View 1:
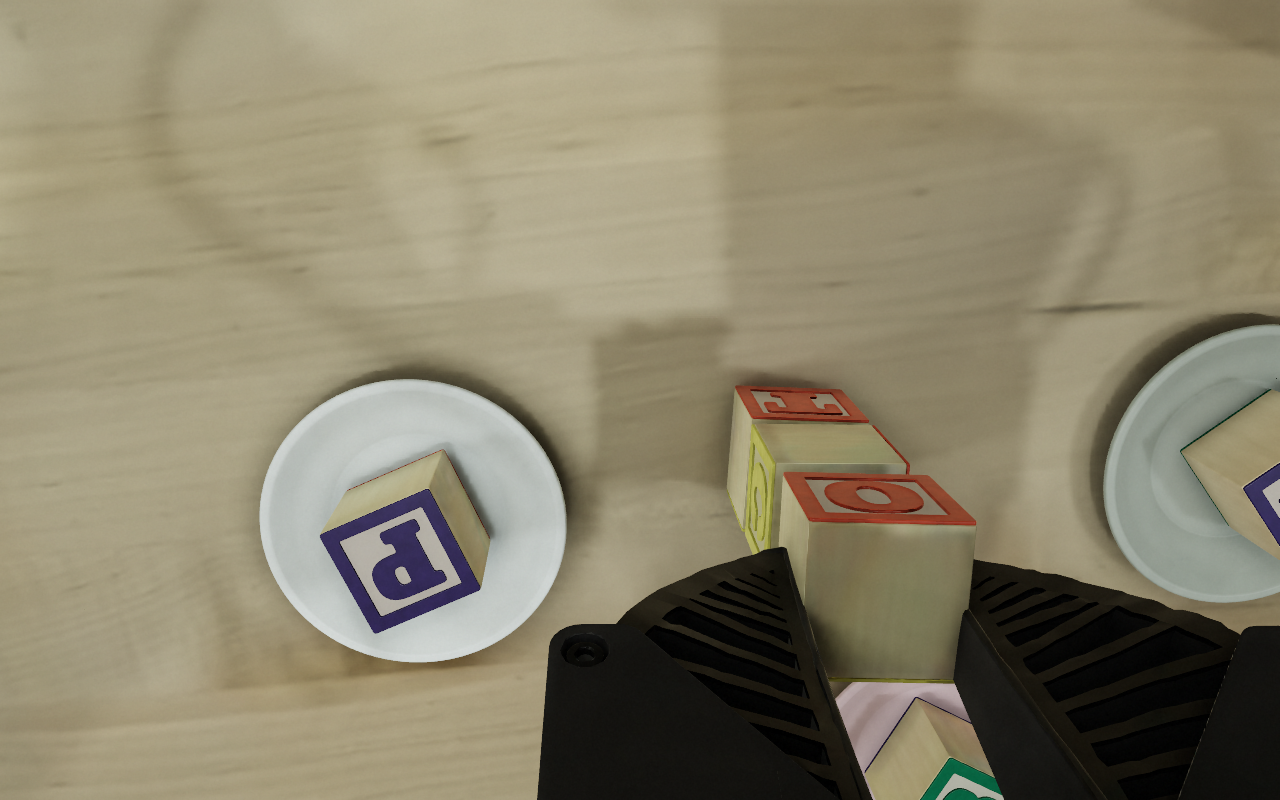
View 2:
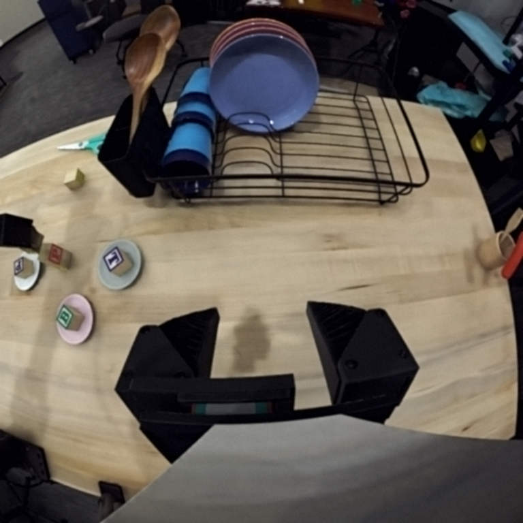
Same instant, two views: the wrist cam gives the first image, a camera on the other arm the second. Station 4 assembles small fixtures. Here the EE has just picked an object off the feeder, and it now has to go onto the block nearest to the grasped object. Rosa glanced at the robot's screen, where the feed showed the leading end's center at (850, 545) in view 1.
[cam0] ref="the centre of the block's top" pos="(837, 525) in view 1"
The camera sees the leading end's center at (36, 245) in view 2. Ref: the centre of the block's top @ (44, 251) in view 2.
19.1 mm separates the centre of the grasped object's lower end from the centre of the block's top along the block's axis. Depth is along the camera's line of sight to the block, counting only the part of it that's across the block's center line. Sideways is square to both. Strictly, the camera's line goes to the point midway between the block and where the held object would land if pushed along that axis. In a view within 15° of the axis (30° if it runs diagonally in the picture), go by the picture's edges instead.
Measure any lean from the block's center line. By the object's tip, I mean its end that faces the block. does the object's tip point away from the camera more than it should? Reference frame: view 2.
no
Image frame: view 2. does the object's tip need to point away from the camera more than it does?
yes
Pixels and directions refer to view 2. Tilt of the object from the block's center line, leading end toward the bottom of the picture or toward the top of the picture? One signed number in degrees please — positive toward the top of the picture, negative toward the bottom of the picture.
-3
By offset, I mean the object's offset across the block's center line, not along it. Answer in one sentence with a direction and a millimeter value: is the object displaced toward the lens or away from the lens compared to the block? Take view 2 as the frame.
It is displaced 3.2 mm away from the lens.
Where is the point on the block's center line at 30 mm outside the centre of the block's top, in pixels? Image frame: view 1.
(874, 586)
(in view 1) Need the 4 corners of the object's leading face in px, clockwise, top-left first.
(782, 471), (928, 474), (915, 616), (774, 614)
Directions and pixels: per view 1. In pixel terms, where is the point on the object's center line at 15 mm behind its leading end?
(867, 573)
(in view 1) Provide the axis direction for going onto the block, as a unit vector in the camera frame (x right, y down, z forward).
[-0.06, -0.27, 0.96]
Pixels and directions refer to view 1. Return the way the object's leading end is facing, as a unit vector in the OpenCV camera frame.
[-0.02, -0.21, 0.98]
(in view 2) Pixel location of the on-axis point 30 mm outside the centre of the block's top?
(32, 245)
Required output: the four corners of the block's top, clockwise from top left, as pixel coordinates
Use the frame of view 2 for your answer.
(41, 242), (52, 242), (48, 260), (37, 259)
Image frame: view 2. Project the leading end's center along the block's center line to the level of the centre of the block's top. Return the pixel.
(44, 249)
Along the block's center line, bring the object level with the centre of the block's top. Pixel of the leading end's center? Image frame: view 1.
(828, 509)
